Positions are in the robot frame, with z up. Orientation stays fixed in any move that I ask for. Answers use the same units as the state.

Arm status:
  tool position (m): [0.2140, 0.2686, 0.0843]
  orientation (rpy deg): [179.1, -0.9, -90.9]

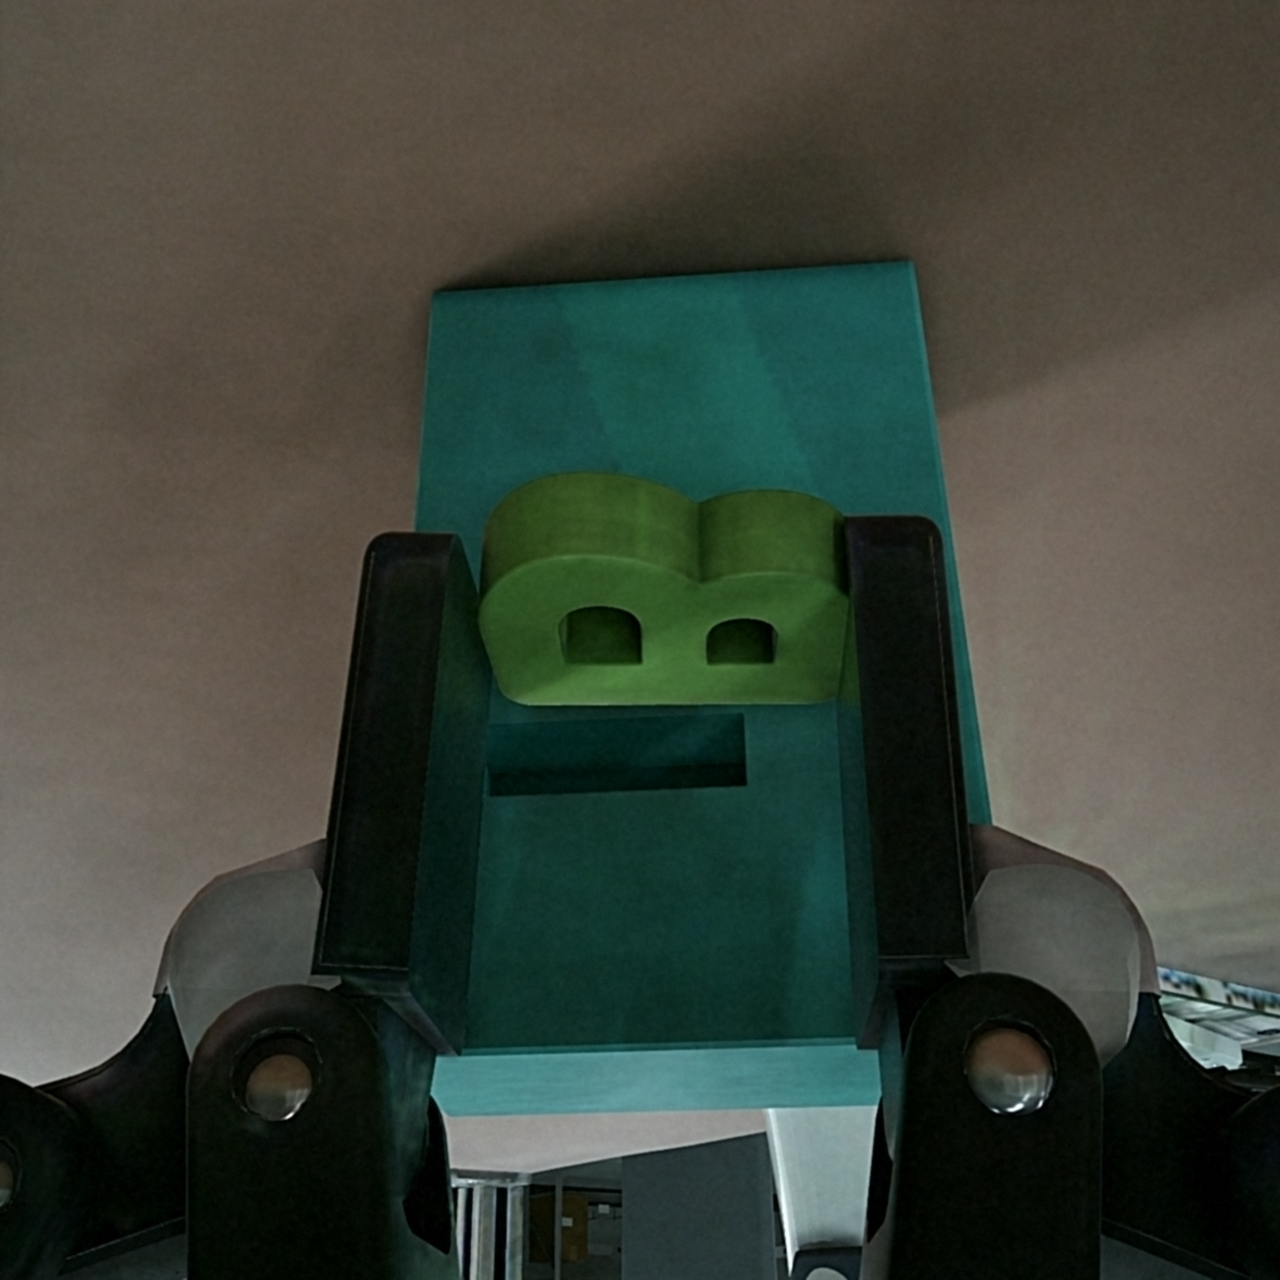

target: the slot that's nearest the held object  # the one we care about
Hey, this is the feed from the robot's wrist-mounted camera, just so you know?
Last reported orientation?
[179.1, -0.9, -90.9]
